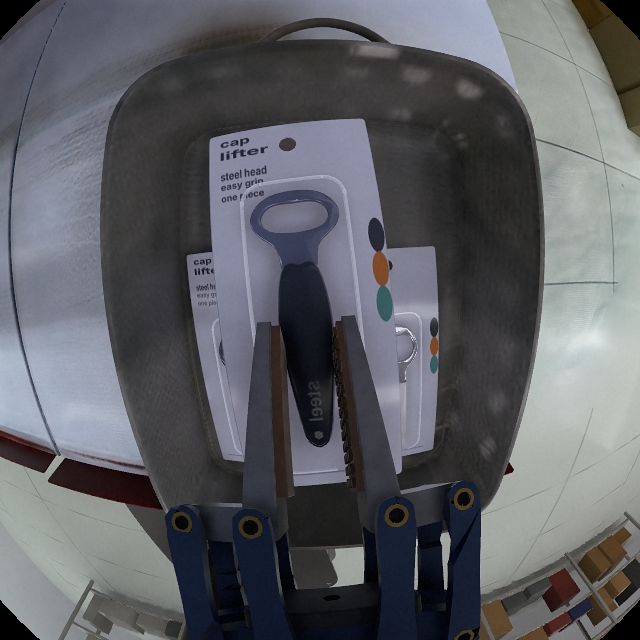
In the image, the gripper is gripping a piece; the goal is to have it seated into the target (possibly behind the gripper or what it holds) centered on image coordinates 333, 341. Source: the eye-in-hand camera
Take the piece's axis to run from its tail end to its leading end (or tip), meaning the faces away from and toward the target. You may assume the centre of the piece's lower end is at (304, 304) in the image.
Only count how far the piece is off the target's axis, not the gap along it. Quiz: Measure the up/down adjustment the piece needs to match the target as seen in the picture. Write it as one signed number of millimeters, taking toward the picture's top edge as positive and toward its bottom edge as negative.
-19 mm
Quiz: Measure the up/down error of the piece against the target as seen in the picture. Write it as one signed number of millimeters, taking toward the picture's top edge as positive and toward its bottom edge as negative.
+19 mm
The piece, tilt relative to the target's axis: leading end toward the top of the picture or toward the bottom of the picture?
Down
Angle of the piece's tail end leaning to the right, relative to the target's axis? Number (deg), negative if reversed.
-1.1
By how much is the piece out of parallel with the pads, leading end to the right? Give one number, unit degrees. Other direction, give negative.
2.5
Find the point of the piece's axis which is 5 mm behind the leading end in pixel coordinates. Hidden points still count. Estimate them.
(303, 304)
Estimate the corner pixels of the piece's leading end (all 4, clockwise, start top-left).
(210, 139), (364, 119), (401, 472), (251, 486)
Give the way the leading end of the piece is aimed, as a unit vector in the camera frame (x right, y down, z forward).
[-0.01, -0.06, 1.00]
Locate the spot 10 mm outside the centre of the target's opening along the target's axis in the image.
(335, 348)
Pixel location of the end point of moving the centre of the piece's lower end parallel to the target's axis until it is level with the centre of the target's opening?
(305, 299)
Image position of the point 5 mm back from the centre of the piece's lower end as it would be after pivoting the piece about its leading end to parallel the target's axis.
(303, 306)
